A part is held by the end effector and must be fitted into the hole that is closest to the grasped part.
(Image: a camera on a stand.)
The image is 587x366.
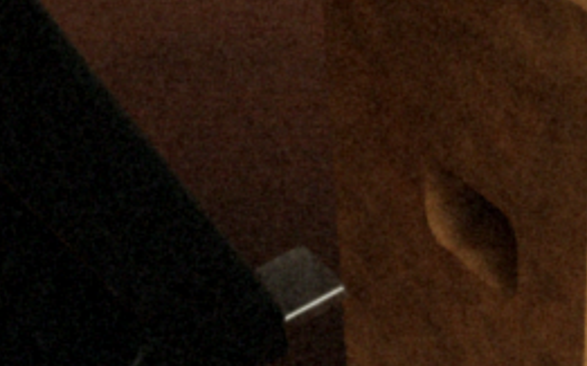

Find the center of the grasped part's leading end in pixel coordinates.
(325, 271)
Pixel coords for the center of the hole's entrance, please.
(470, 228)
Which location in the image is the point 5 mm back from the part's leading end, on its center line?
(280, 295)
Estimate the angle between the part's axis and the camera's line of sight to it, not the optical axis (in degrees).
71°
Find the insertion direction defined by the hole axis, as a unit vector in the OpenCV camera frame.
[0.72, -0.36, 0.59]
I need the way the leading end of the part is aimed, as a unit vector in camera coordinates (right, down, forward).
[0.73, -0.43, 0.53]
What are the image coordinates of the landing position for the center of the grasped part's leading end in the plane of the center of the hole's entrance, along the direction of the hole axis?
(472, 203)
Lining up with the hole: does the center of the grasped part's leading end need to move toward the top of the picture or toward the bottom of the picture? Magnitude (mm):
down, 2.2 mm
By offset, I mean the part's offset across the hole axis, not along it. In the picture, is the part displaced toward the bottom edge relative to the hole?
No
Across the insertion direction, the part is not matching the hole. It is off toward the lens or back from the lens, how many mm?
Toward the lens, 2.7 mm.
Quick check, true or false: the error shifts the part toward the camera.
True
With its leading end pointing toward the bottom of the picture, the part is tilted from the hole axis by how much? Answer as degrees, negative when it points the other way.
-4
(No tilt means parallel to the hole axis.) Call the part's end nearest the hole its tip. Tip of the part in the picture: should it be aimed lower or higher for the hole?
lower
